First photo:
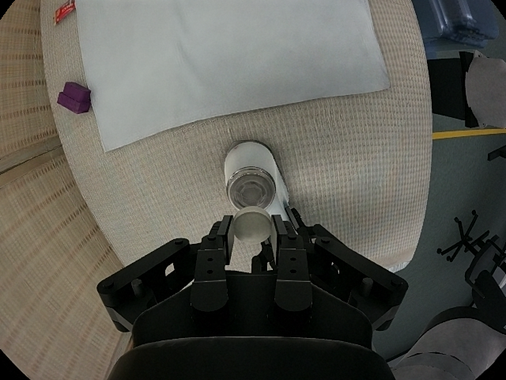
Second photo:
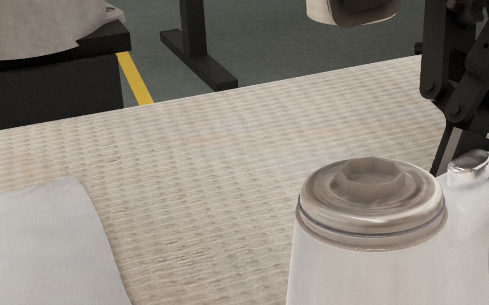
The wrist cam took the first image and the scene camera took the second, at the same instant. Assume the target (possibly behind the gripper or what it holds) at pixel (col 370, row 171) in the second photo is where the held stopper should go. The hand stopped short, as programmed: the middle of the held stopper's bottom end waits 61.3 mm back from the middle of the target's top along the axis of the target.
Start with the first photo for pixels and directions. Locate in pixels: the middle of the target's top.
[251, 196]

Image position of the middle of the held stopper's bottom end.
[252, 223]

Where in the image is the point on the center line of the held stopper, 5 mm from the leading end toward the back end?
[252, 226]

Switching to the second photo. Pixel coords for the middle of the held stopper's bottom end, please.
[351, 11]

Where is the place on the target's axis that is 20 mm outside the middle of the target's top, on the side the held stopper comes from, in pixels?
[371, 121]

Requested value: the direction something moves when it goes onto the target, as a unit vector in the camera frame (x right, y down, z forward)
[0.06, 0.90, 0.43]

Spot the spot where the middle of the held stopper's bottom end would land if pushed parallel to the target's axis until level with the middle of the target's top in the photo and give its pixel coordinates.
[352, 172]

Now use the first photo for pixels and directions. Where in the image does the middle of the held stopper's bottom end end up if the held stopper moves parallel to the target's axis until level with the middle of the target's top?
[251, 190]

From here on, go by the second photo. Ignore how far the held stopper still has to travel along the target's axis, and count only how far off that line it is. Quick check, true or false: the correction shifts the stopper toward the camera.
False

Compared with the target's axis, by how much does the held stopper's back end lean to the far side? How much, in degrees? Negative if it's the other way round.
-1
